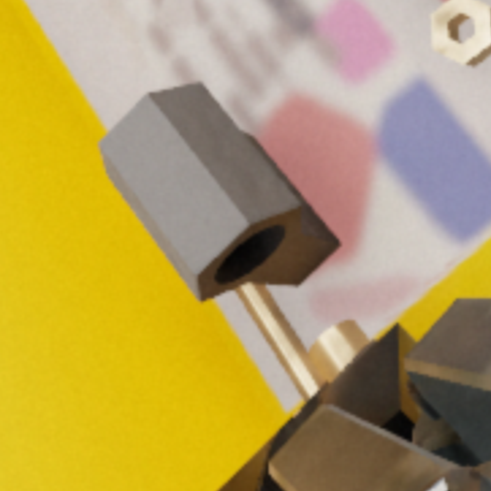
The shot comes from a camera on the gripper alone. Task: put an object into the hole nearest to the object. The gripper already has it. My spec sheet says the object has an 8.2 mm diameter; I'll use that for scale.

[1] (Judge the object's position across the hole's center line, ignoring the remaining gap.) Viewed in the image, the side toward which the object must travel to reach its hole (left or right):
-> Left

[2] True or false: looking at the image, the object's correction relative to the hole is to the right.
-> False

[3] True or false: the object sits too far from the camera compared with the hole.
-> True

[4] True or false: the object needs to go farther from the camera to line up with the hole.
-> False

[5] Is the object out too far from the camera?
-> Yes

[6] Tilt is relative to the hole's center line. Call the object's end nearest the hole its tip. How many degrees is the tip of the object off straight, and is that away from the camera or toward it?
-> 8°, away from the camera

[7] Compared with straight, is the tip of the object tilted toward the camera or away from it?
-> The tip is tilted 8° away from the camera.
